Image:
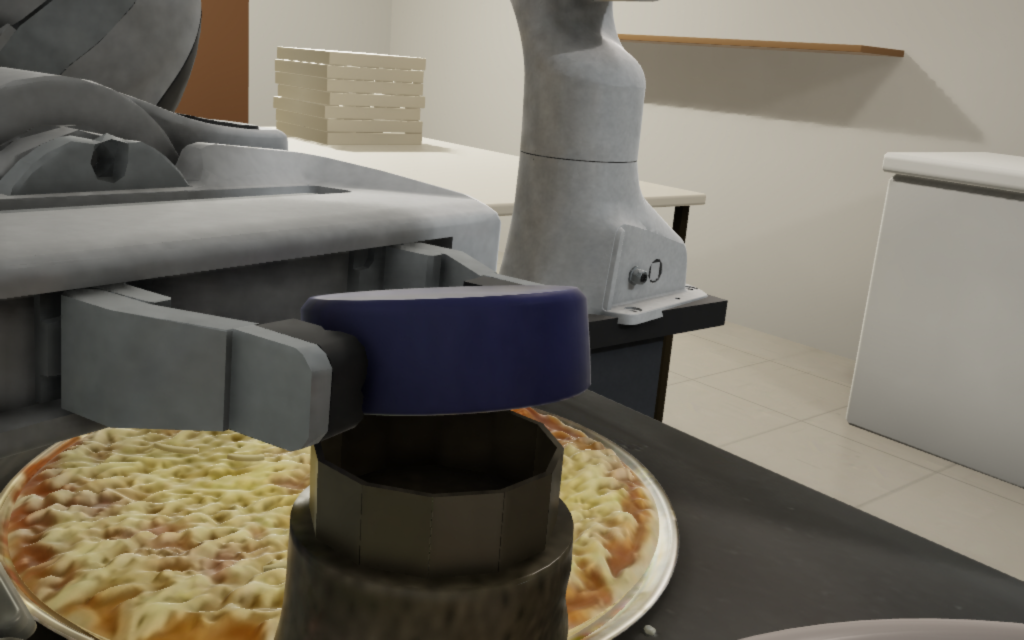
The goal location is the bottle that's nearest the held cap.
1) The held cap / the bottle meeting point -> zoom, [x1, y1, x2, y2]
[250, 160, 710, 620]
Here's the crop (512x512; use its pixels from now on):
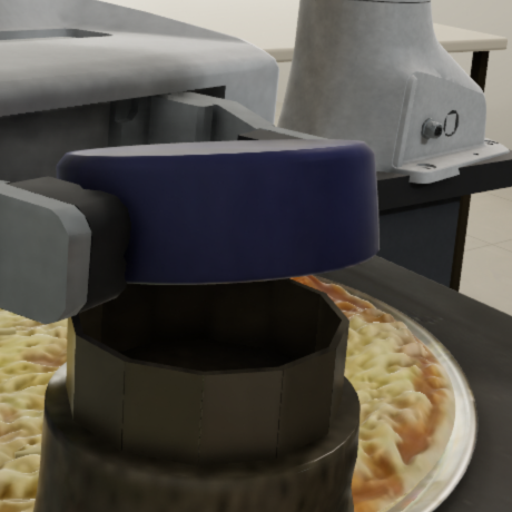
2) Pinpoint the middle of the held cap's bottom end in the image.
[221, 257]
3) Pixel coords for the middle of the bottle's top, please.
[210, 312]
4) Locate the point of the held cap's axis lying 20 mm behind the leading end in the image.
[216, 147]
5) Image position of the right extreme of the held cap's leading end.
[378, 250]
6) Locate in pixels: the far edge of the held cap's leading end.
[224, 237]
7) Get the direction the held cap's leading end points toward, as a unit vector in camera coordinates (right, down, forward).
[0.03, 1.00, 0.07]
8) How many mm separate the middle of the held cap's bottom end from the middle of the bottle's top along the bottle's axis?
10 mm
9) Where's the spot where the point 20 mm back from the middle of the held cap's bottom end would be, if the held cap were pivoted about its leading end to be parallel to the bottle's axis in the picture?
[227, 150]
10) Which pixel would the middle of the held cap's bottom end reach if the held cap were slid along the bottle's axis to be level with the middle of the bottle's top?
[218, 308]
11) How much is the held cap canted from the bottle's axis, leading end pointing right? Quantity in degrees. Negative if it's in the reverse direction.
6
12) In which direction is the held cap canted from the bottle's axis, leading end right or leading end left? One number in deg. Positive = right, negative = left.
6
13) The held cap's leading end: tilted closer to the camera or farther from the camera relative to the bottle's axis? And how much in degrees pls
Closer, 12 deg
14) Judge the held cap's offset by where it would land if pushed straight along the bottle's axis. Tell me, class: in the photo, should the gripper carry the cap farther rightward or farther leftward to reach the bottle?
It should carry it farther leftward.
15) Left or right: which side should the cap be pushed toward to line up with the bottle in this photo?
left
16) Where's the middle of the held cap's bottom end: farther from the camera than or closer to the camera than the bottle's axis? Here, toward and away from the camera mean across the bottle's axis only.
Farther
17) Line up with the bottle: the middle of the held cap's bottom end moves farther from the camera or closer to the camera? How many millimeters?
Closer, 2 mm
